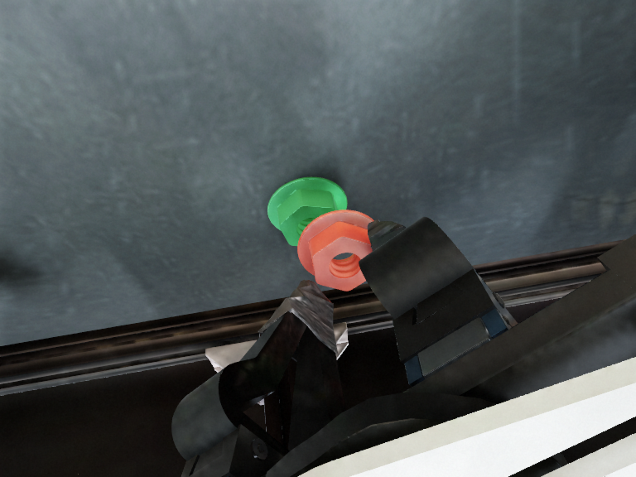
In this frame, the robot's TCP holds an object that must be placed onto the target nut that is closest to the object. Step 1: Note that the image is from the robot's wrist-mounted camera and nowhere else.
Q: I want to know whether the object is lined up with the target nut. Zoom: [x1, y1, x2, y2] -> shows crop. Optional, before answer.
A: [250, 120, 460, 330]
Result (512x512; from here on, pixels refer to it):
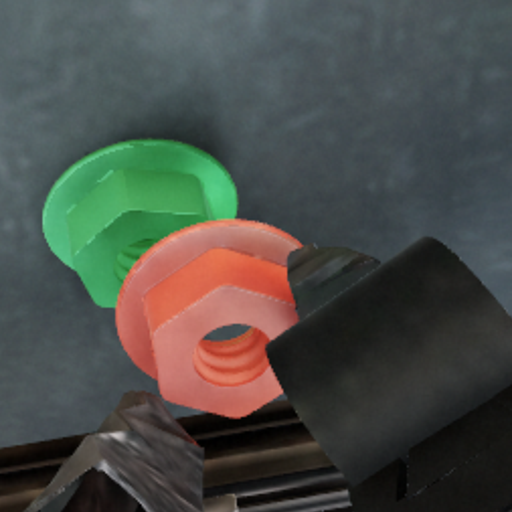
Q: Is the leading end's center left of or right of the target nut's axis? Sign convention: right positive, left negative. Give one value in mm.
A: 10.0
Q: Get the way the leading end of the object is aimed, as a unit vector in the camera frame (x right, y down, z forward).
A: [-0.10, -0.58, 0.81]
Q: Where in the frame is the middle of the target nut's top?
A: x=150, y=265
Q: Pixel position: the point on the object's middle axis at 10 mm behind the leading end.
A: x=230, y=344
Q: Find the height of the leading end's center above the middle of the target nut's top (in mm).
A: 10.7 mm
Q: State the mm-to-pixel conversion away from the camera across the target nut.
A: 4.0
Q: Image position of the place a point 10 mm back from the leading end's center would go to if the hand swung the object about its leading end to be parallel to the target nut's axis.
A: x=232, y=355
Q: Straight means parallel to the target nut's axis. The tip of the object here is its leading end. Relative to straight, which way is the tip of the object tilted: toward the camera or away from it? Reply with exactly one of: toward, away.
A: away
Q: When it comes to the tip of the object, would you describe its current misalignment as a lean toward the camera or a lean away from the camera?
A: Away
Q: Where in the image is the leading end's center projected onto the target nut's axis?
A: x=159, y=313
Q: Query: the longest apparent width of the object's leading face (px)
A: 211 px
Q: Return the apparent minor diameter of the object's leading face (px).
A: 167 px
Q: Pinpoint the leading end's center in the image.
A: x=220, y=306
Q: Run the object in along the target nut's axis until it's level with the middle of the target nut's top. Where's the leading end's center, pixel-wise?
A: x=209, y=259
